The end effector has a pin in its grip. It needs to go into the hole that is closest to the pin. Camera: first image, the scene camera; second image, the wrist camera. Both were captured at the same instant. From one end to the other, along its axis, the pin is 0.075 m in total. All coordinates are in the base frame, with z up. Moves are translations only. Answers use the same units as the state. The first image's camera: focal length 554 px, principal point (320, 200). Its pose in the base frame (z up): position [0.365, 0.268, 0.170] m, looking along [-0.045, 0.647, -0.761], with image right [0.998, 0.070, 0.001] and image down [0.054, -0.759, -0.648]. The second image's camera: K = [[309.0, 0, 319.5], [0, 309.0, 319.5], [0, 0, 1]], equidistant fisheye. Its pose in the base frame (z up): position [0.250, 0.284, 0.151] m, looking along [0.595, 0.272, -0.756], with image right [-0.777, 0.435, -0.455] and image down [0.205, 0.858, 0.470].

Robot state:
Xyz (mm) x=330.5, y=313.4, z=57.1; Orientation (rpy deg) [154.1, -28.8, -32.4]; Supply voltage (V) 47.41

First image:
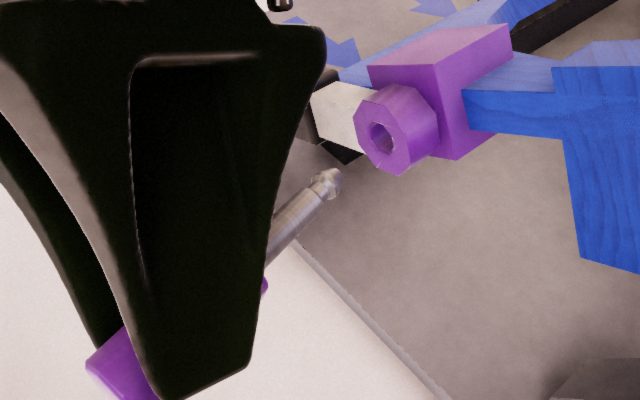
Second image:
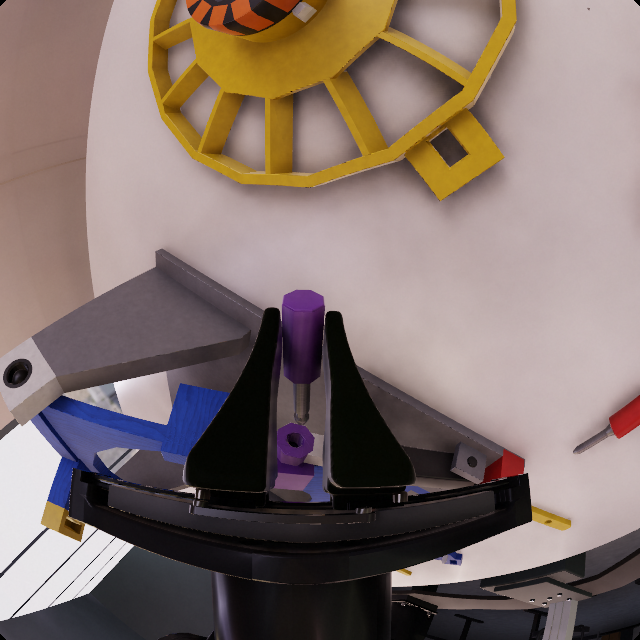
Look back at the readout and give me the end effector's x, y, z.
x=330.5, y=313.4, z=57.1
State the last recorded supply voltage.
47.41 V
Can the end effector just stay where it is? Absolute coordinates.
x=330.5, y=313.4, z=57.1
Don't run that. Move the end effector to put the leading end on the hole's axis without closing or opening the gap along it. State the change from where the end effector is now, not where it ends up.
x=-0.8, y=0.8, z=1.4
